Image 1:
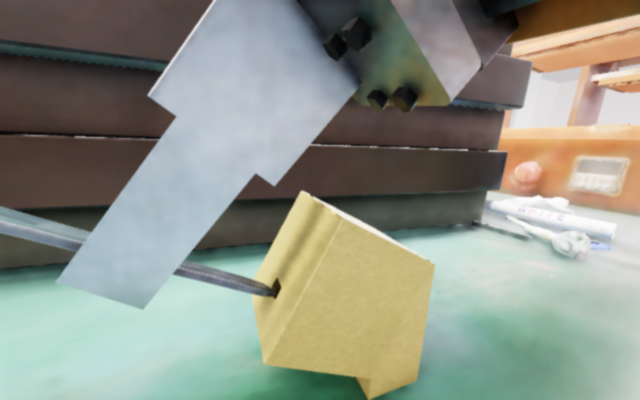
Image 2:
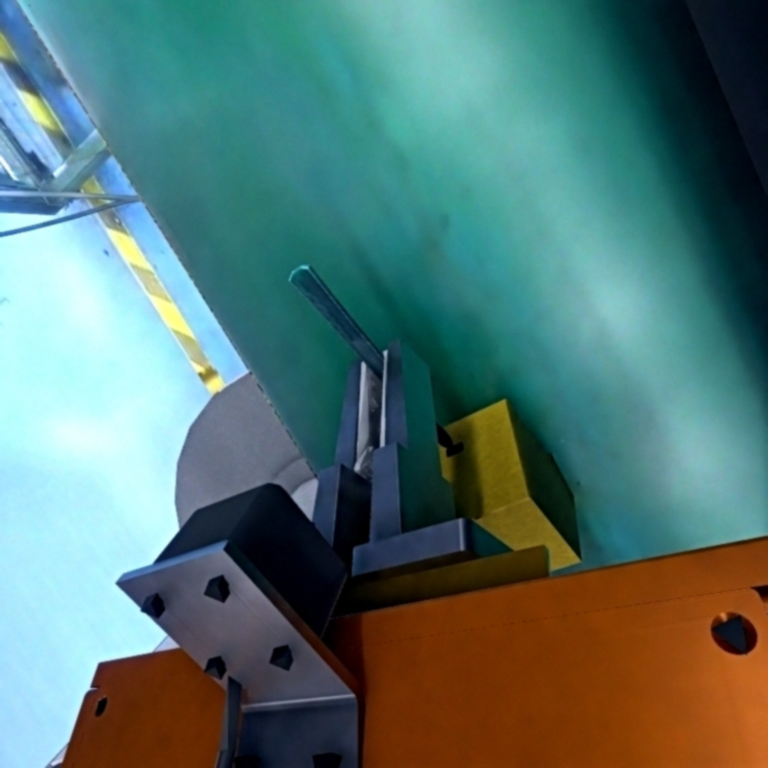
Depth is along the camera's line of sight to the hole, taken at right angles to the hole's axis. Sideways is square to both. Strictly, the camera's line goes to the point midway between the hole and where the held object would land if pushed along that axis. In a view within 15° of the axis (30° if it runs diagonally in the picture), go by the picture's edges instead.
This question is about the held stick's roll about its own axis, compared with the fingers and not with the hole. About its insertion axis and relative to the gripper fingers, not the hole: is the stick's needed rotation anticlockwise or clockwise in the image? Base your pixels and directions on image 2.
clockwise
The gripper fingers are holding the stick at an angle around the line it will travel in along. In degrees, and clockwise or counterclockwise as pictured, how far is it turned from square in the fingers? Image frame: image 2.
6 degrees, counterclockwise
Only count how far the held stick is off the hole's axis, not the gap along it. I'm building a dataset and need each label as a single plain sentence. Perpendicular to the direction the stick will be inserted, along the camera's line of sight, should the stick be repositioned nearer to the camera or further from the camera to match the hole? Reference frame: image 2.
It should be repositioned nearer to the camera.
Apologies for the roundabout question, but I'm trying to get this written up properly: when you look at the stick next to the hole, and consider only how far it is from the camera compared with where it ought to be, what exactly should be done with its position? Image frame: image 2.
Move it closer to the camera
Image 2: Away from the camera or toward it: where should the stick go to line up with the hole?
Toward it
